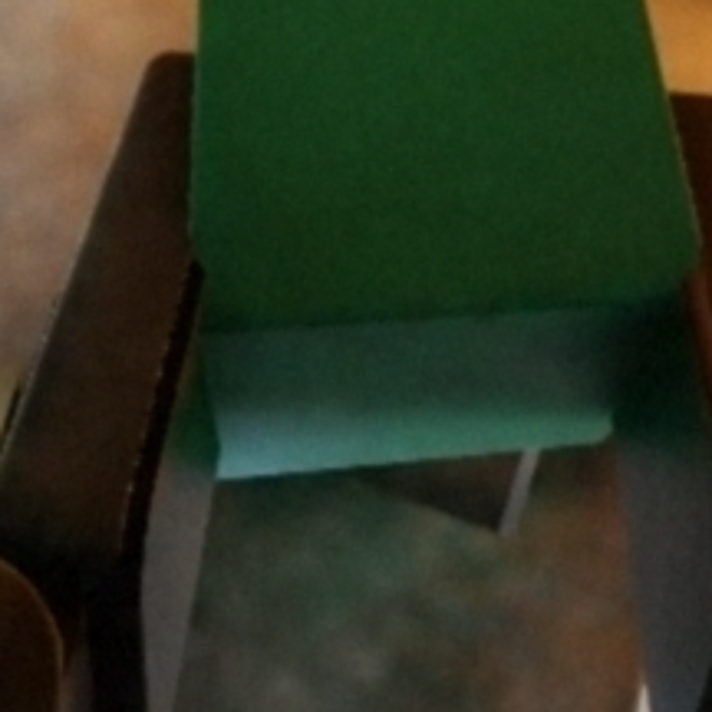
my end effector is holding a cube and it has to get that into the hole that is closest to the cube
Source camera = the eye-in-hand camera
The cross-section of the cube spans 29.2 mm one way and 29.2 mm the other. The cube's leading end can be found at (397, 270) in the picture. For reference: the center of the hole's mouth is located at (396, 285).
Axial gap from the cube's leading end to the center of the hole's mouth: 4.8 mm
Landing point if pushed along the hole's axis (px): (393, 293)
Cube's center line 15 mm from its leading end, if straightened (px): (413, 187)
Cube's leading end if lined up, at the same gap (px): (401, 262)
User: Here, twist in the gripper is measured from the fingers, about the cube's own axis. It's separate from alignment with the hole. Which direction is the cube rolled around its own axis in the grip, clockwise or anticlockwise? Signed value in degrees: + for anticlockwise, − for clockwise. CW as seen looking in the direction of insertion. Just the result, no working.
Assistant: 8
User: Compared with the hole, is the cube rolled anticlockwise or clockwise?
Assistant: Anticlockwise
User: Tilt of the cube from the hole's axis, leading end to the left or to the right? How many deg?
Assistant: 1° left
